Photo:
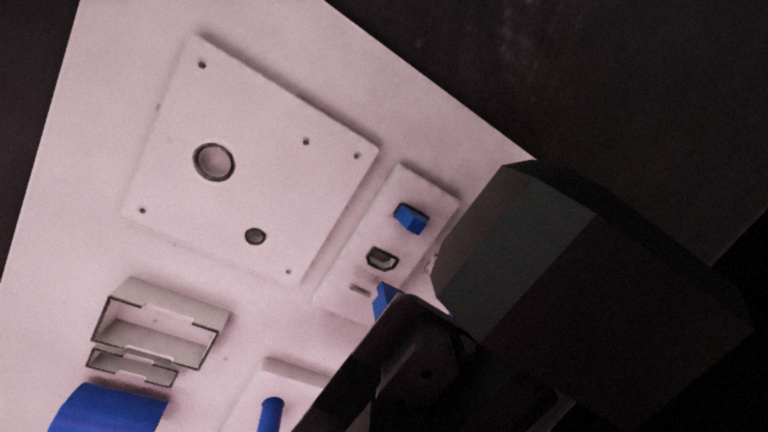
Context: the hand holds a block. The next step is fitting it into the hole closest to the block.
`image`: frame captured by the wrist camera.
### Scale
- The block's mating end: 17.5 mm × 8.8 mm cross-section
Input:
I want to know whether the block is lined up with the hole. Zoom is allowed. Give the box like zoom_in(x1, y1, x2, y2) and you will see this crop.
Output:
zoom_in(340, 240, 440, 340)
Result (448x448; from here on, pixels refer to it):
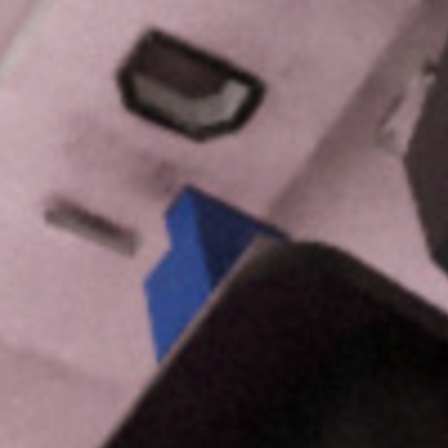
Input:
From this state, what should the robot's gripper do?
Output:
Turn the block 4° anticlockwise, as seen from its rear end. Move the block 5.6 mm nearer to the camera. Then guide it straight in.
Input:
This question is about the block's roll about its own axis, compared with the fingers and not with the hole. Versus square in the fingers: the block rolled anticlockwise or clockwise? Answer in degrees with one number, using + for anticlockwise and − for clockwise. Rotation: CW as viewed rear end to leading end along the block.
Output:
-1
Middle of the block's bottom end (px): (221, 233)
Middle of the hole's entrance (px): (185, 90)
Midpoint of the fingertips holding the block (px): (252, 292)
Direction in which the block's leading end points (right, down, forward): [-0.14, -0.38, 0.91]
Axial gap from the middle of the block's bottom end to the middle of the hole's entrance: 28.9 mm
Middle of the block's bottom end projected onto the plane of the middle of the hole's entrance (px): (191, 120)
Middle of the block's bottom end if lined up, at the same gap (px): (214, 199)
